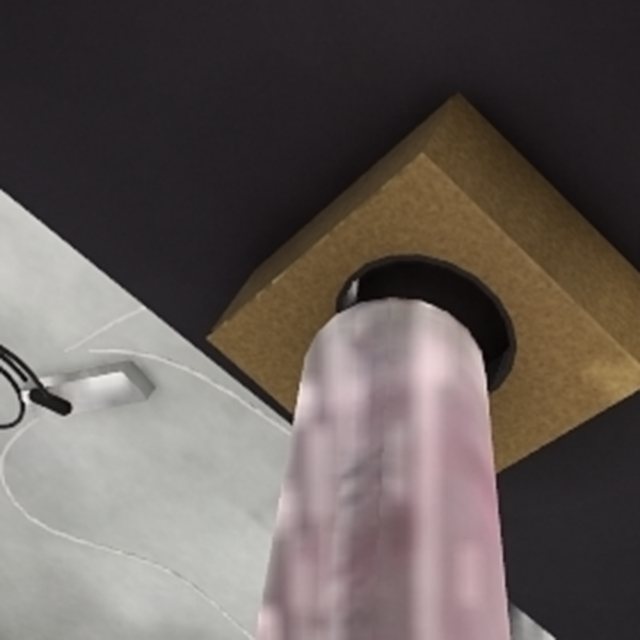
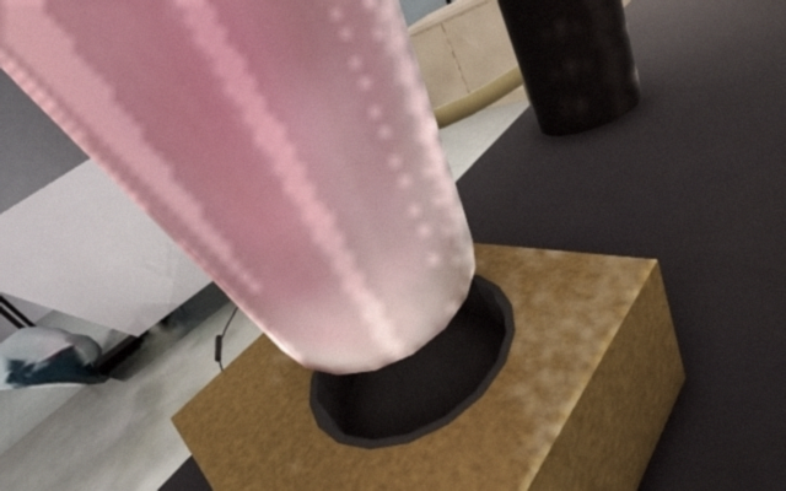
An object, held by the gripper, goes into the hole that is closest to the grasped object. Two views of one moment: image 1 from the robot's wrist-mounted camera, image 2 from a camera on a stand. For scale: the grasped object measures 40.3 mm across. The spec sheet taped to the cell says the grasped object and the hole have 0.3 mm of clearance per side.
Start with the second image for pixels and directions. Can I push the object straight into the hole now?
No. Swing the object's tail end 17° farther from the camera, pivoting on its leading end. Move the object 1 mm left and 2 mm closer to the camera. Then push it straight in.
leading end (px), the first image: x=394, y=377
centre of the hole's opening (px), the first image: x=424, y=333
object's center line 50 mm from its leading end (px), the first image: x=388, y=530
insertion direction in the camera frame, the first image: [0.25, -0.50, 0.83]
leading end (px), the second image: x=367, y=273
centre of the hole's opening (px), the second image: x=405, y=344
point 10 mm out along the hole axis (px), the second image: x=382, y=309
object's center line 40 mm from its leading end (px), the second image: x=251, y=77
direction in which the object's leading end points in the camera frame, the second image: [0.32, 0.66, 0.68]
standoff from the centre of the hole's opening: 17 mm
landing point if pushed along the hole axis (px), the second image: x=407, y=337
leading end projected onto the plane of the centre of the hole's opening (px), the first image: x=415, y=331

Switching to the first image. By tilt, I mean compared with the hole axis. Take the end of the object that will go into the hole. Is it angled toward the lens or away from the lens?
Away from the lens

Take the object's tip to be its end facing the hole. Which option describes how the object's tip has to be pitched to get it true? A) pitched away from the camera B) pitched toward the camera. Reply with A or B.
B
